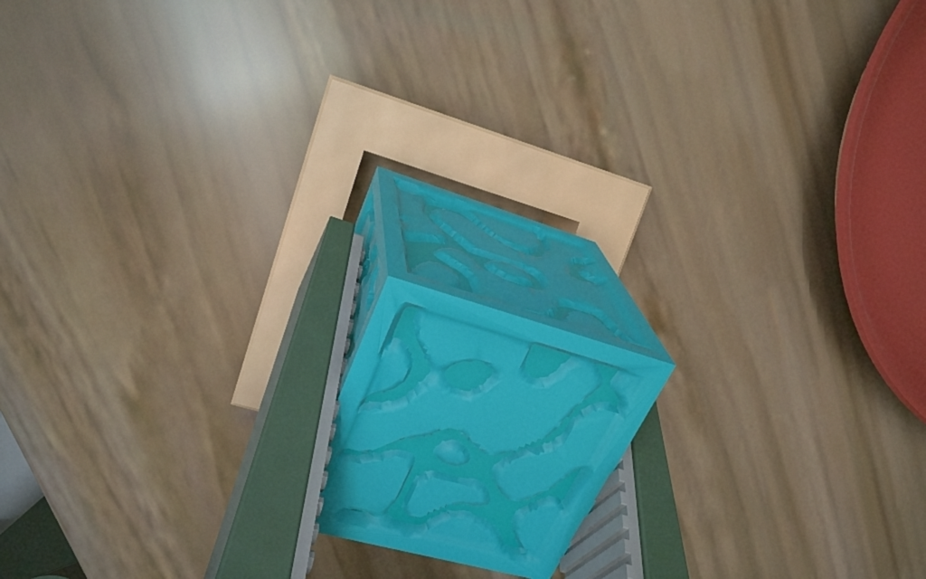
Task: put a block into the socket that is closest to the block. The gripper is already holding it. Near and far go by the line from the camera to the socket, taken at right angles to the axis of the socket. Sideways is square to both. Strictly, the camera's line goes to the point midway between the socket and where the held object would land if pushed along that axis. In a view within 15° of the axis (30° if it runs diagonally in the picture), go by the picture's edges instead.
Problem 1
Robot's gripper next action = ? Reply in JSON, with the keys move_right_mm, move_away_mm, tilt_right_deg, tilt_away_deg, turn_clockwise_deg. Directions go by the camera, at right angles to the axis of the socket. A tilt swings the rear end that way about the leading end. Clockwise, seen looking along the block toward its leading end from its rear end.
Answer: {"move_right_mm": -0.4, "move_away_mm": 0.0, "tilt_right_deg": 7, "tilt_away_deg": -12, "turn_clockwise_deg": -2}
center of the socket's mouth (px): (438, 294)
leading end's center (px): (446, 305)
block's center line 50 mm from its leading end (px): (477, 447)
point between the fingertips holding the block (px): (470, 303)
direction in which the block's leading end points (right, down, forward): [-0.12, -0.45, 0.88]
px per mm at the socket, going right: 4.3
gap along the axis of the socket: 11.3 mm
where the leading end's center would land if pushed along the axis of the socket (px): (439, 294)
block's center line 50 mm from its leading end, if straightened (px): (485, 381)
